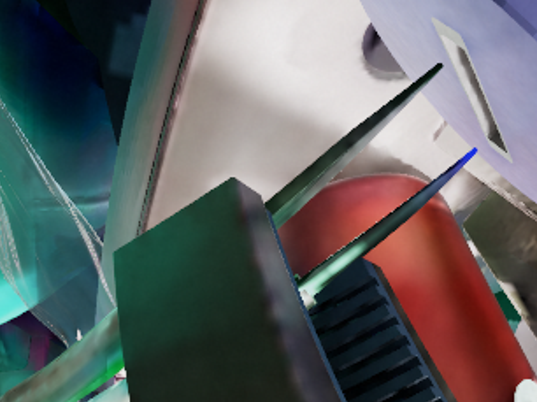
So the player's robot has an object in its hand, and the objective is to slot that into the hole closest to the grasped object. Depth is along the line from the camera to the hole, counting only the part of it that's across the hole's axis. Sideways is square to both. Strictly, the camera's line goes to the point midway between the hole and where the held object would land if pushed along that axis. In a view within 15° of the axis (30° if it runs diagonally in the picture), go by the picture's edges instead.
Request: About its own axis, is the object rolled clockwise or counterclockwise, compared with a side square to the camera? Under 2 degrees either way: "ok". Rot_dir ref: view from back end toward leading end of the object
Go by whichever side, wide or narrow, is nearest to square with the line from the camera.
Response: Counterclockwise
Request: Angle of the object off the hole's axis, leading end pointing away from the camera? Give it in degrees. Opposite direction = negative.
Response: -1
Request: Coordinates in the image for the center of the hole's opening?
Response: (478, 101)
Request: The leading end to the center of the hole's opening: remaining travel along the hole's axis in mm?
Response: 1 mm
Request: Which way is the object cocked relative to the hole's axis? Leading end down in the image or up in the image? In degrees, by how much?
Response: 0 degrees
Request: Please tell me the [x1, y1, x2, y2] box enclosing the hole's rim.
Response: [439, 32, 508, 154]
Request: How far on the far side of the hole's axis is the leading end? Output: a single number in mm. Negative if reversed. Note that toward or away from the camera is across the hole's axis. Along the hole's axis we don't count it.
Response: 5
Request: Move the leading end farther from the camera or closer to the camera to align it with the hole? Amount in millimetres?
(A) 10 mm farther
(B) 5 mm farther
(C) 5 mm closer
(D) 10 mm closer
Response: C
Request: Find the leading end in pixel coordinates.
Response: (464, 108)
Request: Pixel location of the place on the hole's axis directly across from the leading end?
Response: (472, 106)
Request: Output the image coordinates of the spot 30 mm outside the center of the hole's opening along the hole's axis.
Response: (326, 232)
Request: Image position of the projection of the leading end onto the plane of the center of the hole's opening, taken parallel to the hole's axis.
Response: (470, 103)
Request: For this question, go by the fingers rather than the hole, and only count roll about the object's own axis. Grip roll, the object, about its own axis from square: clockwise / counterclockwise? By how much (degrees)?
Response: 1 degree clockwise
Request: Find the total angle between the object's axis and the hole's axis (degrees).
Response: 1
